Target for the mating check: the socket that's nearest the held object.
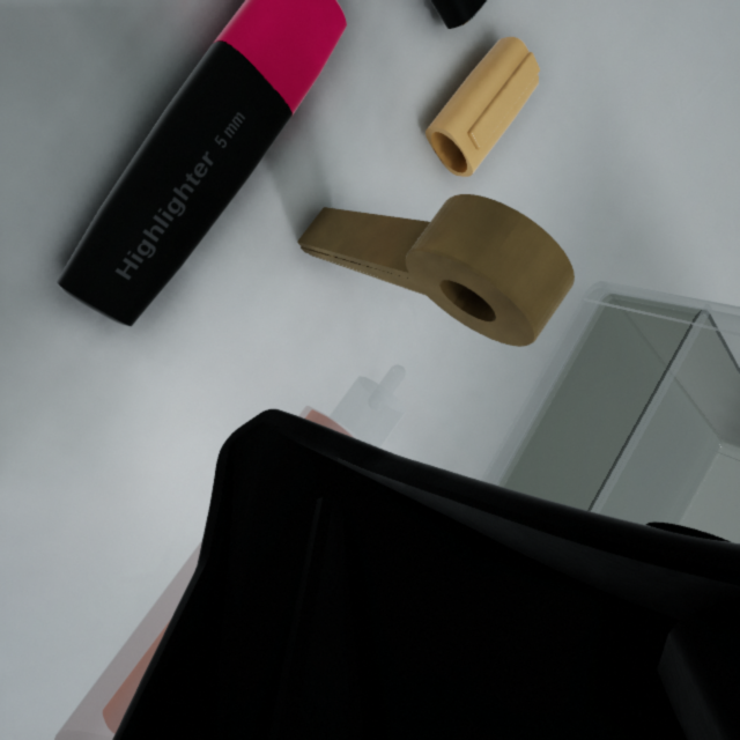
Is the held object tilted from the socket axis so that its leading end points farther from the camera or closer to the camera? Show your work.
If it were straight, the held object would be seen about 81° from end-on
It's seen about 73° from end-on
Its rear end leans 81 - 73 = 8° closer to the camera, so its leading end points farther from the camera
Final answer: Farther
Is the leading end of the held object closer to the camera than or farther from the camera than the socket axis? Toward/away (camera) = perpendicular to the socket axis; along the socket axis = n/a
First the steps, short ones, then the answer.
Leading end at (402, 366), socket at (467, 301)
Gap along the axis ≈ 21.3 mm
Pushed straight in, it lands at (458, 288)
Its miss has a component of 5.4 px closer to the camera
Scale that way ≈ 1.49 px/mm
Offset = 5.4 / 1.49 = 3.6 mm
Final answer: Closer
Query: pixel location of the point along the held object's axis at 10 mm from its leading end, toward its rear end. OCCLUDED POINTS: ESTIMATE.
(375, 403)
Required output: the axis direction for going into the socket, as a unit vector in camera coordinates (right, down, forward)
[0.58, -0.80, 0.12]
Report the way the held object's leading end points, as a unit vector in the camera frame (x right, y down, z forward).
[0.58, -0.77, 0.26]
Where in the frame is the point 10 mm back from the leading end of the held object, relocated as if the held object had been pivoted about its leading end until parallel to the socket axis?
(375, 404)
